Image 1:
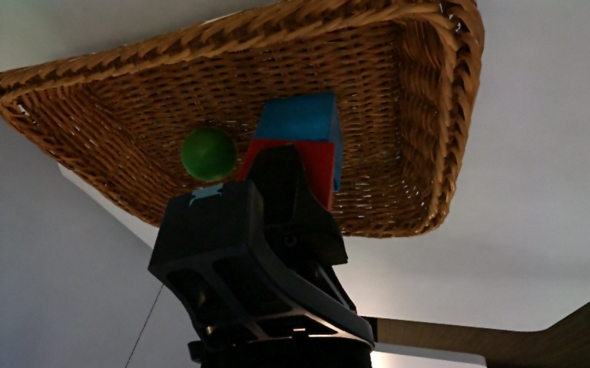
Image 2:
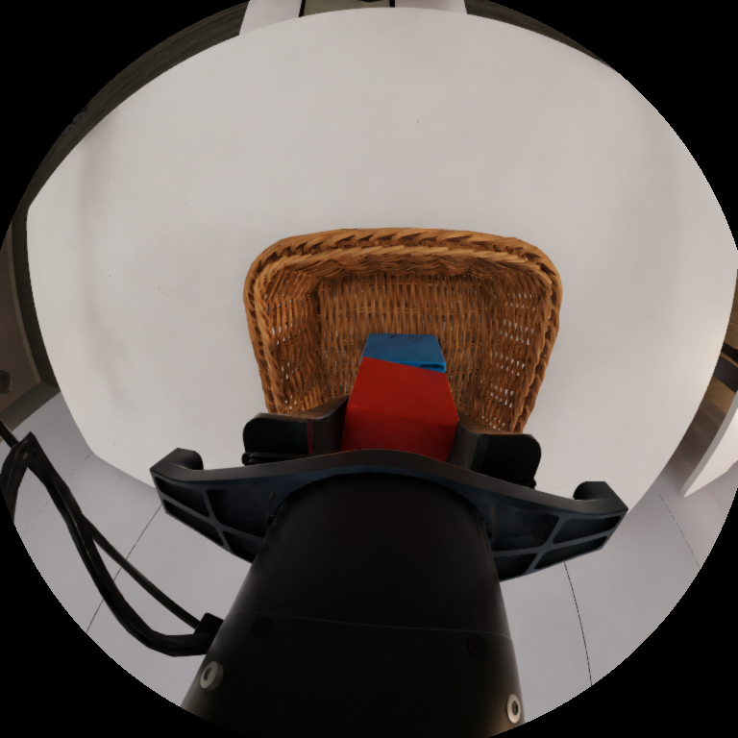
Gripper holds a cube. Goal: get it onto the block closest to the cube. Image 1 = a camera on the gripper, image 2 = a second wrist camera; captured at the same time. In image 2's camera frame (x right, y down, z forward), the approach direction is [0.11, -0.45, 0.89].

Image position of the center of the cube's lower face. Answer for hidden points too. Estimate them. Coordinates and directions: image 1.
(295, 168)
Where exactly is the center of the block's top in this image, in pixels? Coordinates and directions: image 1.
(297, 170)
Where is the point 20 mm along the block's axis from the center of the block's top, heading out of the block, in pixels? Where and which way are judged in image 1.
(292, 193)
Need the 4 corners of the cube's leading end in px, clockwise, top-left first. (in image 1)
(252, 137), (335, 141), (332, 194), (264, 188)
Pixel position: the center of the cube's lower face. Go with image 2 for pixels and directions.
(396, 399)
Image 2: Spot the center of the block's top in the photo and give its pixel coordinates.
(401, 398)
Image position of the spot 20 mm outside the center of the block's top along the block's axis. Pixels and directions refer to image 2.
(401, 418)
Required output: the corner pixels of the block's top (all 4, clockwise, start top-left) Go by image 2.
(359, 360), (446, 362), (437, 431), (362, 428)
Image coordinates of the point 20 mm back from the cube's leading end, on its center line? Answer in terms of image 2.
(395, 419)
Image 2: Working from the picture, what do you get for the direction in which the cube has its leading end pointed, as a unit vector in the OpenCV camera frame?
[0.11, -0.45, 0.89]
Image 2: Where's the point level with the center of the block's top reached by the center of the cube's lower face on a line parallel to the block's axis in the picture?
(396, 398)
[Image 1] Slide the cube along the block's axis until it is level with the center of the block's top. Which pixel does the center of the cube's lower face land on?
(296, 166)
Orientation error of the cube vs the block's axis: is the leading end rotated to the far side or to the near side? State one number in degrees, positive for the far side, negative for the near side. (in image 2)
0
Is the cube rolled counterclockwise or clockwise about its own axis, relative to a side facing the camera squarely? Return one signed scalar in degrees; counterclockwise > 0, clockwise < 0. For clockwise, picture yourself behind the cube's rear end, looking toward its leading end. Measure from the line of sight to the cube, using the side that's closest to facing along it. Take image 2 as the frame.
-10
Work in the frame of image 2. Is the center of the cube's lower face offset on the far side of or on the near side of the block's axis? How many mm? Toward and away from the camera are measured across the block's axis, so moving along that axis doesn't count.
0 mm
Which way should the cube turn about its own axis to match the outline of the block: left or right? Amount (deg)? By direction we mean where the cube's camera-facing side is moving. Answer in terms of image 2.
11° left
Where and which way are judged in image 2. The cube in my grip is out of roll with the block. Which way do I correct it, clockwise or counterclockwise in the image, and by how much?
Counterclockwise, by 11°.
